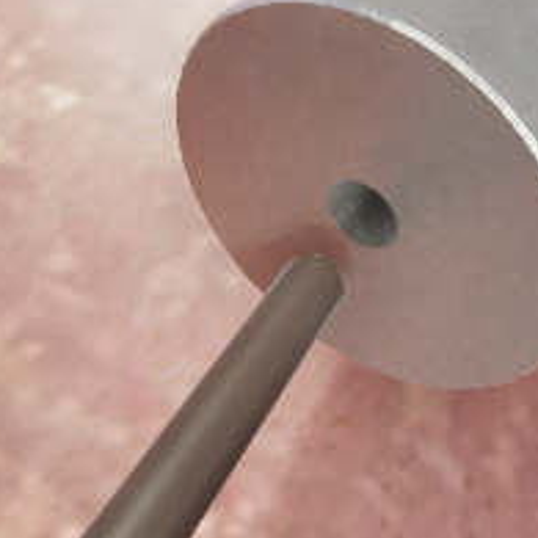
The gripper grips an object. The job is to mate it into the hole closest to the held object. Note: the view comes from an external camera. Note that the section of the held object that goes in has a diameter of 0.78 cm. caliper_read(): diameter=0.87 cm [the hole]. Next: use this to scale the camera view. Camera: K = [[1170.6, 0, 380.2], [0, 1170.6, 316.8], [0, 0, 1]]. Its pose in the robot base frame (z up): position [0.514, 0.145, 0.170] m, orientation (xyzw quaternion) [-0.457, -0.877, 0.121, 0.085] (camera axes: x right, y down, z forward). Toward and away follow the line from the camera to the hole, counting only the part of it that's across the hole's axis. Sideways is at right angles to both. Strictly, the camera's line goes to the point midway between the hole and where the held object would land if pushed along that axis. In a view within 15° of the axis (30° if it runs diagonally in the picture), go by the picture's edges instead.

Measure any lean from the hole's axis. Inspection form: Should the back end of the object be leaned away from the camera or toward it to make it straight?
The back end should be leaned 4° away from the camera.

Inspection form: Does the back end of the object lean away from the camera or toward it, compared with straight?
The back end leans 4° toward the camera.

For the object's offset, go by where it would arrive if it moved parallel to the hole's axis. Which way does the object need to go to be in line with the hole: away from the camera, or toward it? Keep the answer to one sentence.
It needs to go toward the camera.

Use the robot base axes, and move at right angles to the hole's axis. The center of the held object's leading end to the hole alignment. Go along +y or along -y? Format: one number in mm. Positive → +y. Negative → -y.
0.6

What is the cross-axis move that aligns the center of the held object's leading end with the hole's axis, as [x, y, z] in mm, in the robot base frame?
[-2.0, 0.6, 5.3]

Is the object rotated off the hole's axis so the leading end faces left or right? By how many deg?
5° left

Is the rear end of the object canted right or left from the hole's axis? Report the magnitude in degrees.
5° right

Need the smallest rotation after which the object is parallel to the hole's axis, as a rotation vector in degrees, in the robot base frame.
[2, 3, -6]
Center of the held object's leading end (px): (323,269)
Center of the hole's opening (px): (362,215)
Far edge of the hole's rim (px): (344,234)
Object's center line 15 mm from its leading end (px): (256,365)
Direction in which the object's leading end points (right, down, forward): [0.41, -0.65, 0.64]
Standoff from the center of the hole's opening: 4.4 mm
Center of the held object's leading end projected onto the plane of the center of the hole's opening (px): (345,244)
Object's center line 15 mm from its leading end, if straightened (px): (240,360)
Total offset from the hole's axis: 5.7 mm
